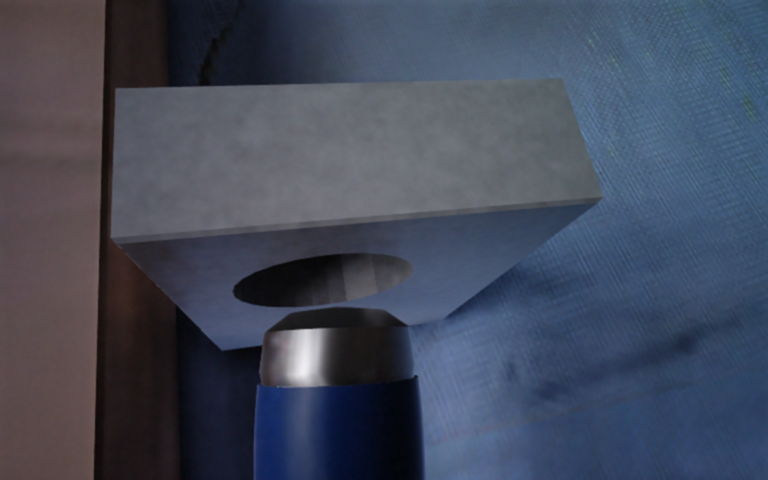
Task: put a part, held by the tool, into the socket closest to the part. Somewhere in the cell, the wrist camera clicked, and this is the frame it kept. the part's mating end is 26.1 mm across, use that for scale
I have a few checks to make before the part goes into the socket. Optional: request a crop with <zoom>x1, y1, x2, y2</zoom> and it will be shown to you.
<zoom>80, 60, 500, 480</zoom>
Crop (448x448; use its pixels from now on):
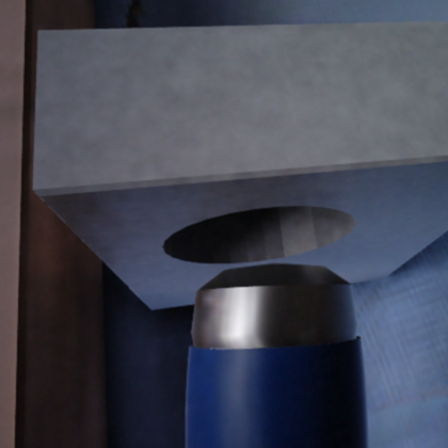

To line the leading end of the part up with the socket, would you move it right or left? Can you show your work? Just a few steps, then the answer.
Leading end at [274, 262], socket at [262, 239]
Gap along the axis ≈ 4.6 mm
Pushed straight in, it lands at [271, 235]
Its miss has a component of 9.6 px right
Scale that way ≈ 6.13 px/mm
Offset = 9.6 / 6.13 = 1.6 mm
Answer: Left

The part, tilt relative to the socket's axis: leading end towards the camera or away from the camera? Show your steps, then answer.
If it were straight, the part would be seen about 77° from end-on
It's seen about 86° from end-on
Its rear end leans 86 - 77 = 9° away from the camera, so its leading end points towards the camera
Answer: Towards

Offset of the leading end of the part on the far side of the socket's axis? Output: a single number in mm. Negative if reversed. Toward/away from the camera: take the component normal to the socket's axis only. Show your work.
Leading end at [274, 262], socket at [262, 239]
Gap along the axis ≈ 4.6 mm
Pushed straight in, it lands at [271, 235]
Its miss has a component of 2.5 px towards the camera
Scale that way ≈ 1.64 px/mm
Offset = 2.5 / 1.64 = 1.5 mm
Answer: -1.5

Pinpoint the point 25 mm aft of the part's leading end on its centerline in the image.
[278, 430]

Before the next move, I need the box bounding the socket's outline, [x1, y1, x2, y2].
[162, 206, 355, 263]

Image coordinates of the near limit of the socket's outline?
[257, 208]

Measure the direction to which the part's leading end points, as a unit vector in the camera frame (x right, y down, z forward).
[-0.04, -0.98, 0.21]

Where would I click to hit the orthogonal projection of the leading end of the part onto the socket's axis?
[265, 266]

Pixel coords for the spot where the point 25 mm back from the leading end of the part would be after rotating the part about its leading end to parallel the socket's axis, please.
[297, 432]
